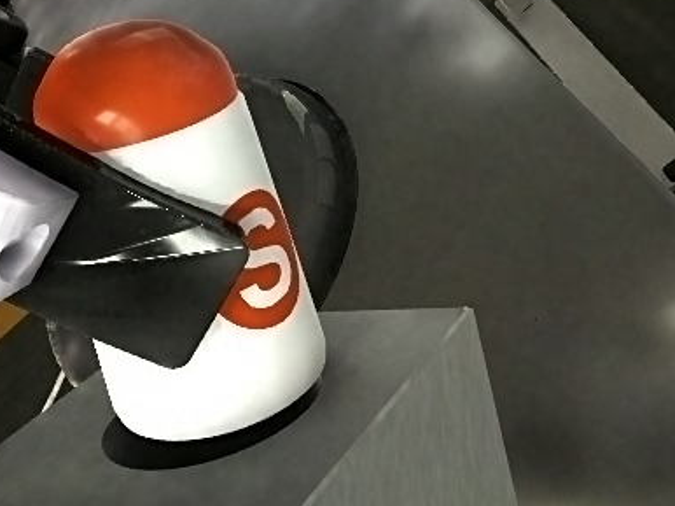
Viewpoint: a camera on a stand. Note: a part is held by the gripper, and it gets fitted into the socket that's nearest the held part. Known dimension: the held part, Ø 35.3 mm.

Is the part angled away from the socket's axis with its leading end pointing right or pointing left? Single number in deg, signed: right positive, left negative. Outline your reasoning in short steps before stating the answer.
Leading end at (223, 379)
50 mm back along its center line: (130, 85)
If it were straight, that would be at (128, 80)
The difference has a component of 0.6 px right
At about 6.96 px/mm, that's 0.6 / 6.96 = 0.1 mm
Its rear end leans asin(0.1 / 50) = 0° that way
So: 0

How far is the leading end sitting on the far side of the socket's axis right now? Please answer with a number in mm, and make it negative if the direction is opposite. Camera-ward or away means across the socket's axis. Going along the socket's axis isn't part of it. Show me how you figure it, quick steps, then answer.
Leading end at (223, 379), socket at (212, 407)
Gap along the axis ≈ 2.4 mm
Pushed straight in, it lands at (227, 392)
Its miss has a component of 9.6 px away from the camera
Scale that way ≈ 2.5 px/mm
Offset = 9.6 / 2.5 = 3.8 mm
So: 3.8

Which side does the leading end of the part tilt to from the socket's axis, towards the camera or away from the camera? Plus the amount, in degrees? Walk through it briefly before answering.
Leading end at (223, 379)
50 mm back along its center line: (130, 85)
If it were straight, that would be at (128, 80)
The difference has a component of 3.7 px towards the camera
At about 0.79 px/mm, that's 3.7 / 0.79 = 4.7 mm
Its rear end leans asin(4.7 / 50) = 5° that way, so its leading end points away from the camera
So: away, 5 deg

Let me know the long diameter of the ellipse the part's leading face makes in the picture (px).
219 px

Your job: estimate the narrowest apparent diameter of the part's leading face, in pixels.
102 px

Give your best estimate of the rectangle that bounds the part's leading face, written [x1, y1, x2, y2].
[117, 324, 327, 443]

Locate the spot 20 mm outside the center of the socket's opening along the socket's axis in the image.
(175, 293)

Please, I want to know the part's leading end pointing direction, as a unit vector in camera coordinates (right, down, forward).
[0.21, 0.89, 0.40]
